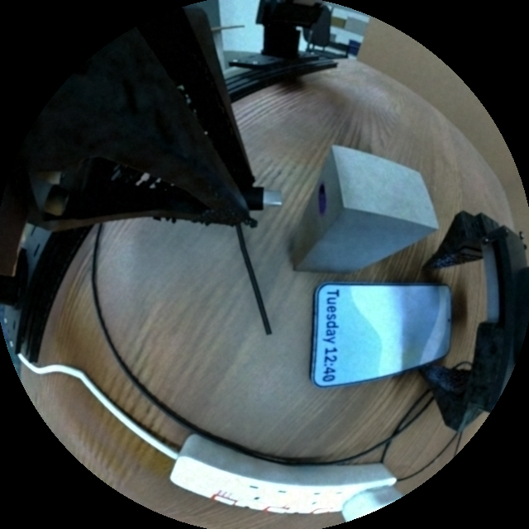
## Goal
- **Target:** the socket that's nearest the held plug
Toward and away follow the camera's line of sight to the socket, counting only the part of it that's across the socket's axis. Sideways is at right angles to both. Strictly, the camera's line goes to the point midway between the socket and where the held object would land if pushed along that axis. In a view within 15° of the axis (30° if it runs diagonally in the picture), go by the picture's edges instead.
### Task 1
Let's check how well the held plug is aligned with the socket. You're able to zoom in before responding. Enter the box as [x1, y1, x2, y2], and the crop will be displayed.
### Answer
[220, 150, 330, 260]
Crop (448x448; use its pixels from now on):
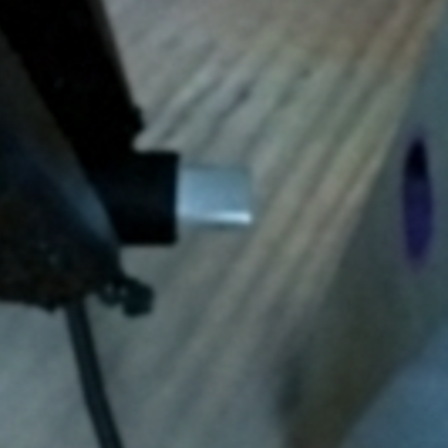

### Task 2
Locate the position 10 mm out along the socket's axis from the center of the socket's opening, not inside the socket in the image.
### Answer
[316, 185]

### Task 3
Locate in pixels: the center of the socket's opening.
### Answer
[416, 197]

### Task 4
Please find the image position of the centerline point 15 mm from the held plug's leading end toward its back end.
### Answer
[113, 197]

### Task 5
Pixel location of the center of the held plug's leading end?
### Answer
[251, 198]

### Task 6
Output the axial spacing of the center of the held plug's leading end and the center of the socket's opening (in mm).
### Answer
15.3 mm

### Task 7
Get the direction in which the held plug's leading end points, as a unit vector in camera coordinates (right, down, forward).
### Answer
[1.00, 0.03, -0.08]

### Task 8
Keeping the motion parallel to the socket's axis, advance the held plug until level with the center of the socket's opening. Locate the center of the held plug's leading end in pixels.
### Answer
[390, 212]

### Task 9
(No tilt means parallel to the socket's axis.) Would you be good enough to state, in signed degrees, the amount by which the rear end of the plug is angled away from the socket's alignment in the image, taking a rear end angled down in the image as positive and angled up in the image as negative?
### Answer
+3°

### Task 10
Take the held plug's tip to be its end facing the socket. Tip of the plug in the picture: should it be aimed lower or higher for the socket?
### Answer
lower

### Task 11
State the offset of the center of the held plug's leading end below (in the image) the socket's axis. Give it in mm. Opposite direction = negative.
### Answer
1.9

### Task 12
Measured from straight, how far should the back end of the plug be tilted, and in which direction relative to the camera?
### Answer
4°, toward the camera

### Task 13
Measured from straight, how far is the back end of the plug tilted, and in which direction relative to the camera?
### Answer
4°, away from the camera

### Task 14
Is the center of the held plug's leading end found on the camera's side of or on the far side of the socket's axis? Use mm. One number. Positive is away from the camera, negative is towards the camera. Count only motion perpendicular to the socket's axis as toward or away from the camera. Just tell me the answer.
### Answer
9.4

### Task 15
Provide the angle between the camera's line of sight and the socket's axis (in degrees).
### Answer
73°

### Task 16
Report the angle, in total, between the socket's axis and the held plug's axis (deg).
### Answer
6°
